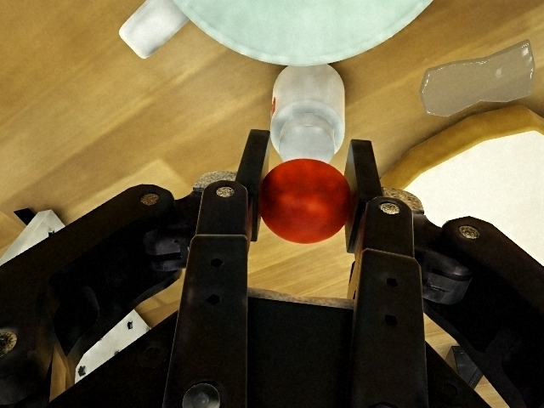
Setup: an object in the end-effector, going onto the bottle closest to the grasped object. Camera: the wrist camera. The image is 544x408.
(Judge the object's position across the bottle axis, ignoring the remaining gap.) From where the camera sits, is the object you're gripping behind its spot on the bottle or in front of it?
In front

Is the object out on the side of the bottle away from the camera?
No

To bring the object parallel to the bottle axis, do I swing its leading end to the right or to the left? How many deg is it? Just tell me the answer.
1° left
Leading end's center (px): x=304, y=196
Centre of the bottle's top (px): x=306, y=150
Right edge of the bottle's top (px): x=335, y=151
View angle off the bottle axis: 33°
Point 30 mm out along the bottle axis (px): x=304, y=199
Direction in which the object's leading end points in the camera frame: [0.10, -0.61, 0.79]
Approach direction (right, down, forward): [0.08, -0.65, 0.76]
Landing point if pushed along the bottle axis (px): x=306, y=144
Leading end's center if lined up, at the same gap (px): x=304, y=202
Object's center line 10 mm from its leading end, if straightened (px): x=304, y=217
